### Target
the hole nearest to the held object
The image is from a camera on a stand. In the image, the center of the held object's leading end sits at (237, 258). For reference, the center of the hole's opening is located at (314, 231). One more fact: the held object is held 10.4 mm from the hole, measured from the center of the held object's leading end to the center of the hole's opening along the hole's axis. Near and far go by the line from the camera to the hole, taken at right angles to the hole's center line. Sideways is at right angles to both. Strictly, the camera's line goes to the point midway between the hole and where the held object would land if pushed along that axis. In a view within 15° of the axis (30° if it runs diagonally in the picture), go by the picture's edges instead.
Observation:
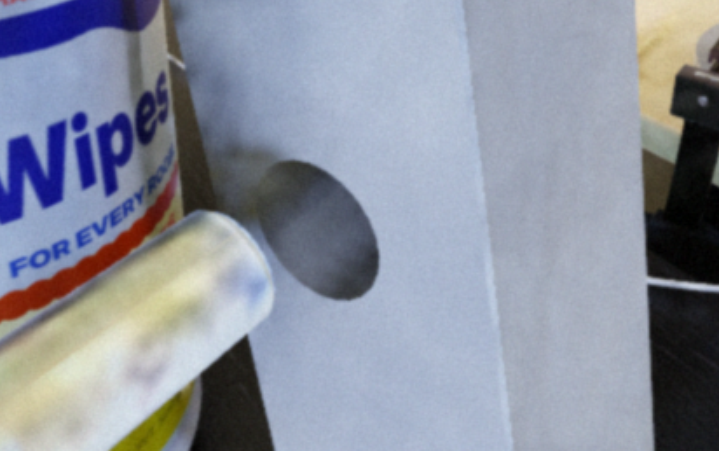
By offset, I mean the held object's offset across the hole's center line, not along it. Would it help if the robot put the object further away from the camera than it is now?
Yes
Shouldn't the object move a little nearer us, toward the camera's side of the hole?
No
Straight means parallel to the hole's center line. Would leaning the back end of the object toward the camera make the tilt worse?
No
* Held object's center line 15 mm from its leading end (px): (79, 376)
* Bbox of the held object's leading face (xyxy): [196, 203, 281, 312]
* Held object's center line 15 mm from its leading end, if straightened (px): (88, 373)
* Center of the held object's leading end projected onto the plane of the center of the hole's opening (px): (312, 199)
